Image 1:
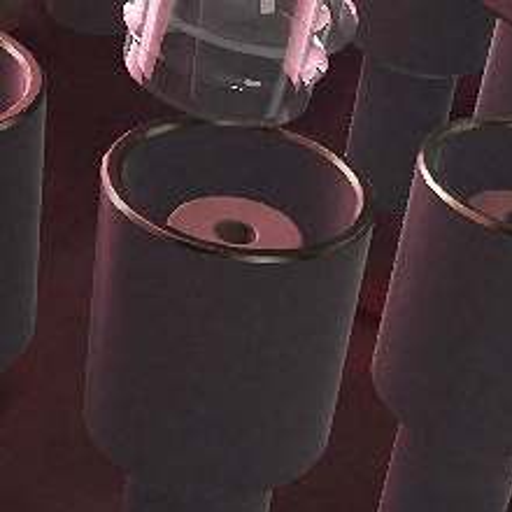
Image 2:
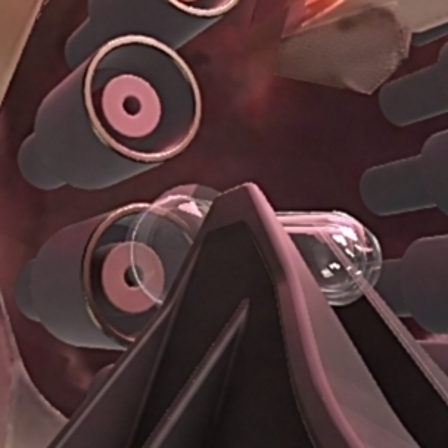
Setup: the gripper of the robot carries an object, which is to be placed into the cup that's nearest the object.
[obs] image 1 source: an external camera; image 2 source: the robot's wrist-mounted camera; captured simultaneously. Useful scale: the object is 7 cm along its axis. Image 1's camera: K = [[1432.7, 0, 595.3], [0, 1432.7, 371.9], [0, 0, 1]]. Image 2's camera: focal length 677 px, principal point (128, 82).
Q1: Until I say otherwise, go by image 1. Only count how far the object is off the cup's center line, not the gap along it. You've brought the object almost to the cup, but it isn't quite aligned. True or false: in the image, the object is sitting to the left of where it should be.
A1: True
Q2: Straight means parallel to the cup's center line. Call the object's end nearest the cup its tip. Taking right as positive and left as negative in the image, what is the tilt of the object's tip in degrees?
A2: -6°
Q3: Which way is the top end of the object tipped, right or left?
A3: It's tipped right.
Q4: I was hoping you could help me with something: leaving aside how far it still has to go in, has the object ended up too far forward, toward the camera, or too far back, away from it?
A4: forward
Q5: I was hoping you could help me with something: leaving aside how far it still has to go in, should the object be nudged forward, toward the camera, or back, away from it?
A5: back
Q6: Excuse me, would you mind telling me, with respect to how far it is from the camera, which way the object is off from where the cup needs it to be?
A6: Too near the camera
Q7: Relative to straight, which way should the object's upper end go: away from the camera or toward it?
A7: Its upper end should go away from the camera.
